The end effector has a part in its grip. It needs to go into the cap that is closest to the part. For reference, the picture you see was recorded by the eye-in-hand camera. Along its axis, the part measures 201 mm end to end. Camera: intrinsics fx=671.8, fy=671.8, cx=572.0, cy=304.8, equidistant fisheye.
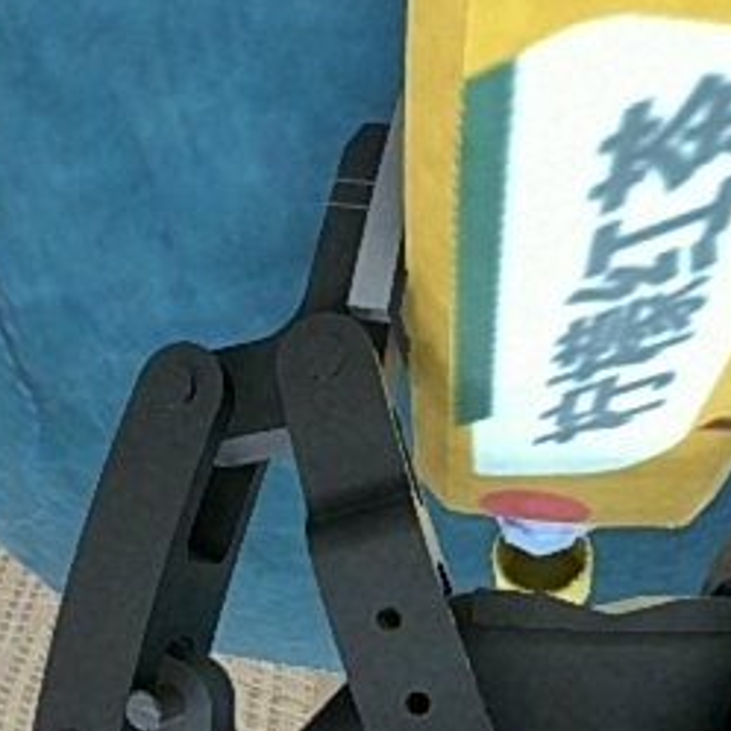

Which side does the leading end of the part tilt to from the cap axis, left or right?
Left

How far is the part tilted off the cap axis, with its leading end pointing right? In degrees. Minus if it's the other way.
-8

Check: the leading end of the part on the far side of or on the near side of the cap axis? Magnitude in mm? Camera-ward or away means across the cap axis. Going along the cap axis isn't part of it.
Far side, 1 mm

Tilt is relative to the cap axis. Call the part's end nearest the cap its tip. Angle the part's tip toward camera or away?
toward
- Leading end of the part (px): (539, 515)
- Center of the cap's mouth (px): (541, 552)
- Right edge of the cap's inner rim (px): (585, 548)
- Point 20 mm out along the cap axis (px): (538, 519)
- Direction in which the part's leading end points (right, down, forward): [-0.15, 0.70, 0.70]
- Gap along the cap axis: 21 mm
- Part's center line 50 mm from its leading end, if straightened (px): (530, 395)
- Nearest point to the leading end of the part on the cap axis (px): (538, 517)
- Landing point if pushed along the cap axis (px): (542, 550)
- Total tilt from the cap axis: 9°
